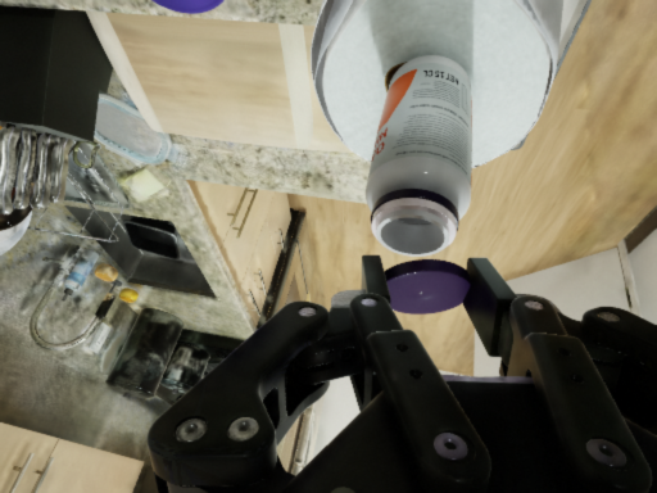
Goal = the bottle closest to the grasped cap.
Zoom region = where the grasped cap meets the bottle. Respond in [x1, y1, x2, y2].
[310, 110, 520, 320]
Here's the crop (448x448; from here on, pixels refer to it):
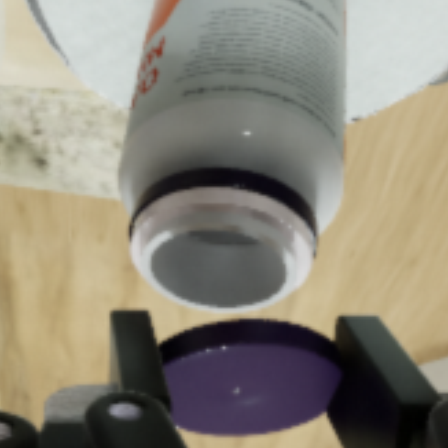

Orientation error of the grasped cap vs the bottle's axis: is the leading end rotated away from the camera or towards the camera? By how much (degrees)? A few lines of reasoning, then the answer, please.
If it were straight, the grasped cap would be seen about 61° from end-on
It's seen about 61° from end-on
Its back end leans 61 - 61 = 0°
=> 0 deg
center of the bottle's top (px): [217, 272]
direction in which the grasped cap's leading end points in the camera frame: [0.04, -0.82, 0.56]
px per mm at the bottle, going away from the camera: 2.8
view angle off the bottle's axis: 54 deg
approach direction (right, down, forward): [0.20, -0.82, 0.53]

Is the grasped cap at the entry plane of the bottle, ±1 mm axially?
no
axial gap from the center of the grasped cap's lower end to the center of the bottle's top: 23.2 mm
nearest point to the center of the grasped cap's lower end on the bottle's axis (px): [205, 369]
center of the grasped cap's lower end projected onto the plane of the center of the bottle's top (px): [248, 273]
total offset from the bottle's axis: 6.3 mm
